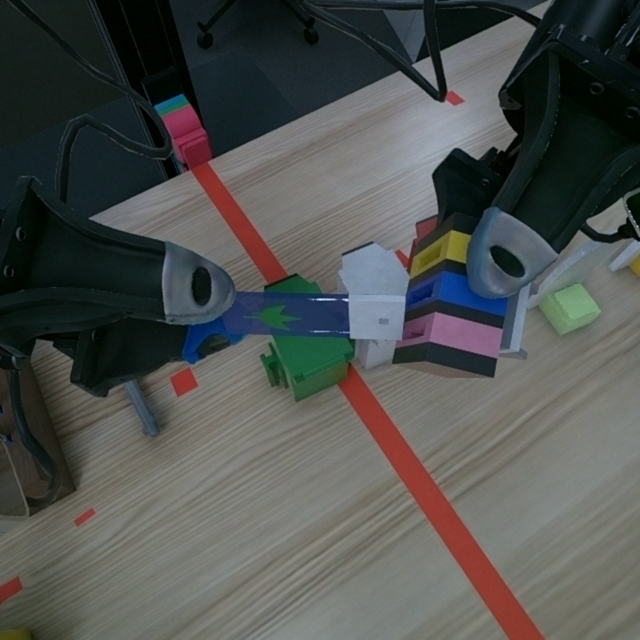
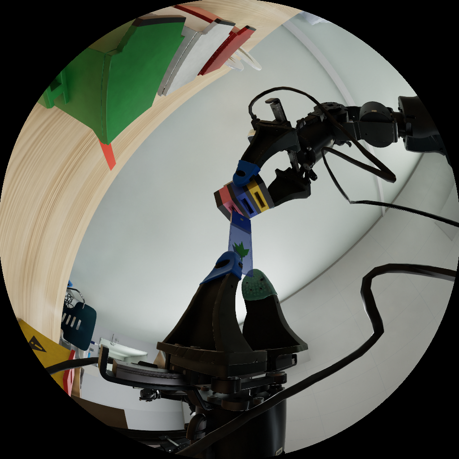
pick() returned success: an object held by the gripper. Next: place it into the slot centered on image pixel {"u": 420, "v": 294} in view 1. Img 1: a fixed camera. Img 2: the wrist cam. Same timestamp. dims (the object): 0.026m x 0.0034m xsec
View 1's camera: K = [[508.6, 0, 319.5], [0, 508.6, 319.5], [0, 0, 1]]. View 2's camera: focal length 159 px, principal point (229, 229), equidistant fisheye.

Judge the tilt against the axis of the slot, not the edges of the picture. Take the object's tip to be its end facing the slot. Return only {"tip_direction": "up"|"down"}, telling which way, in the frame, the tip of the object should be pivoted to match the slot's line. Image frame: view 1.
{"tip_direction": "down"}
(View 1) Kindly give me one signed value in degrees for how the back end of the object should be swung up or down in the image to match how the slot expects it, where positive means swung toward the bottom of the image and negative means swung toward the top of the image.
-13°
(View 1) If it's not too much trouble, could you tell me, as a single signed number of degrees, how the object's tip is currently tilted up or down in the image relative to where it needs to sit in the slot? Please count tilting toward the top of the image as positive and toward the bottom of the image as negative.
+13°
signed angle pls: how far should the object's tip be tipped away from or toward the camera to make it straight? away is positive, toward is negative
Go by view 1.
+13°
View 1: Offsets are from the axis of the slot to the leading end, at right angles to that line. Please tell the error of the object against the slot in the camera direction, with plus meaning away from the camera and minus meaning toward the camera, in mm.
-5 mm
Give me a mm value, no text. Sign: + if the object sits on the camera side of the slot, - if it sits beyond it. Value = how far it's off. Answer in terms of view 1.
5
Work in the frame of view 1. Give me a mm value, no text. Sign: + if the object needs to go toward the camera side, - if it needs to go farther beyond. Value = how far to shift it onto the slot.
-5
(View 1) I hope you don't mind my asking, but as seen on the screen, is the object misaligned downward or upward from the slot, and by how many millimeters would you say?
Downward, 11 mm
